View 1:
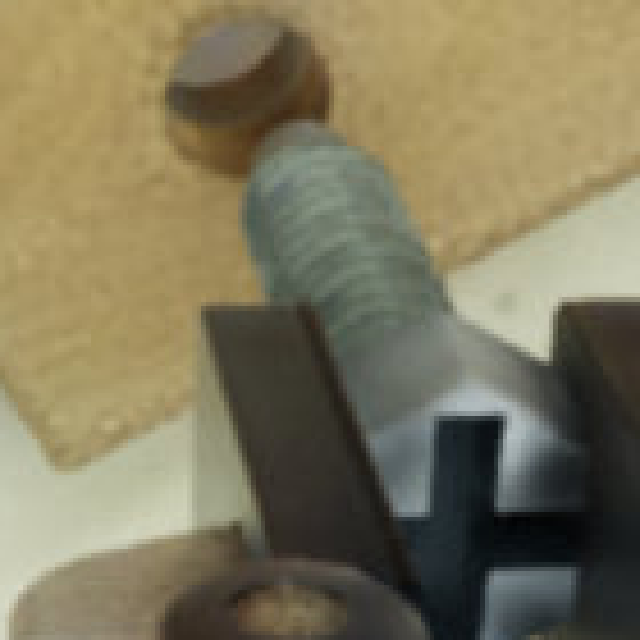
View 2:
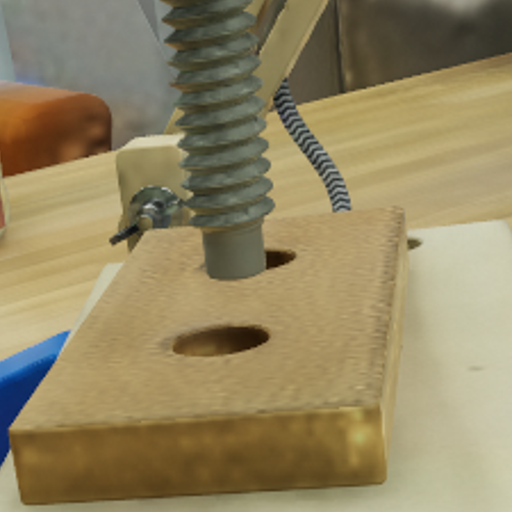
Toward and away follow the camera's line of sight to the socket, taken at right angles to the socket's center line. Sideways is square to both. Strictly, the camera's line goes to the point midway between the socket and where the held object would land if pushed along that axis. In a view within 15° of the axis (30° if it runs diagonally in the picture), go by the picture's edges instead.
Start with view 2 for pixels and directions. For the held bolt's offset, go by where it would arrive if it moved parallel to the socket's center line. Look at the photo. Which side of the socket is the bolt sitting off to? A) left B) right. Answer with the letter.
B
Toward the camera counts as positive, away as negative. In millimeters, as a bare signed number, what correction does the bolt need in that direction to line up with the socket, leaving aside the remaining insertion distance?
0.9
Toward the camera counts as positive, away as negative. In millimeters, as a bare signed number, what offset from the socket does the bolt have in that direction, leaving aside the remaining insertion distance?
-0.9
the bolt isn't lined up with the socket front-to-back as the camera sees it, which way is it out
back, away from the camera
